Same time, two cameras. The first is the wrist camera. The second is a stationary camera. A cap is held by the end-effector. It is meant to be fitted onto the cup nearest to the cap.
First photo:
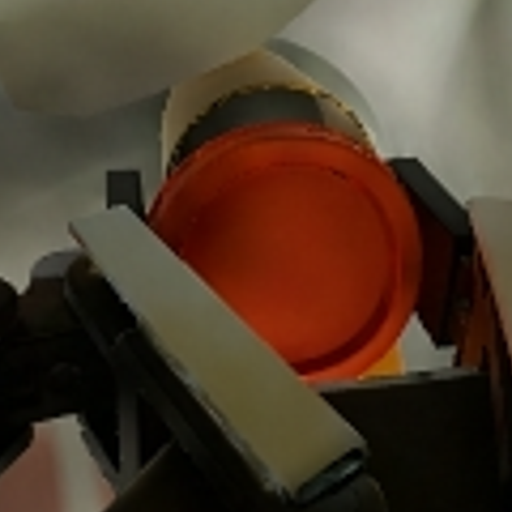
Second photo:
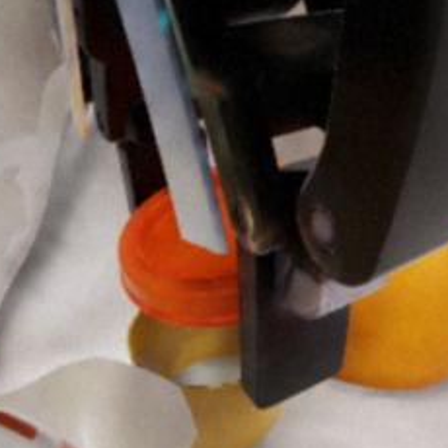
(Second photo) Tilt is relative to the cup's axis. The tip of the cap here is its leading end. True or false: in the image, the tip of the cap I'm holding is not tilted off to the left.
True

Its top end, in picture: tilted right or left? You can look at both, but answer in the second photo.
left

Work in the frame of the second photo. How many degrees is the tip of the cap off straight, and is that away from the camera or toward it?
5°, away from the camera

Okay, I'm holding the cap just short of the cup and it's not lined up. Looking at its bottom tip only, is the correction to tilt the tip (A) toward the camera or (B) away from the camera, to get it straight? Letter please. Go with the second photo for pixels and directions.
A

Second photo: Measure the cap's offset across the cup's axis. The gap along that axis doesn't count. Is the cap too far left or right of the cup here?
right

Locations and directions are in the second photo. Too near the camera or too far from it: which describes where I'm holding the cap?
Too near the camera.
